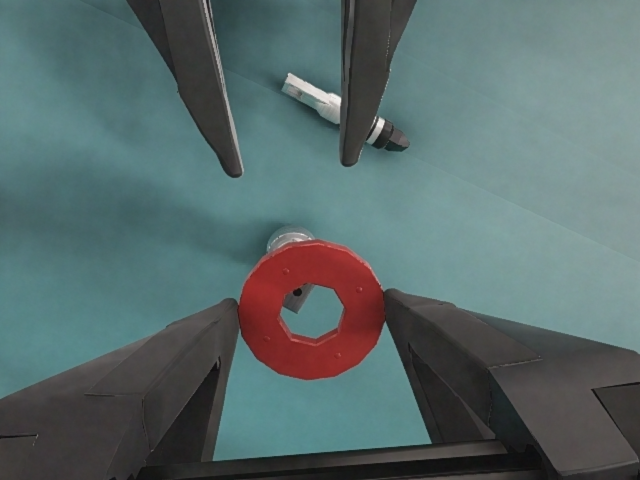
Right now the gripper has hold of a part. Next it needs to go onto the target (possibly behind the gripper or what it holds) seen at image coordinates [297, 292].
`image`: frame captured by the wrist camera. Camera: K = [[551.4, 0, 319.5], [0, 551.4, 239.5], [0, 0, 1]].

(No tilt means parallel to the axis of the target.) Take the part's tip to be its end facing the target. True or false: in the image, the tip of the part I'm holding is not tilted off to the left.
True
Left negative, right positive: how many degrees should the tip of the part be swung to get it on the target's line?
-2°
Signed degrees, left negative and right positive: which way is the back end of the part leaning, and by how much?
-2°
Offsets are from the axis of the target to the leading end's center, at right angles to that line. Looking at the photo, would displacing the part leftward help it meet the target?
Yes
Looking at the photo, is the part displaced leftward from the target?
No
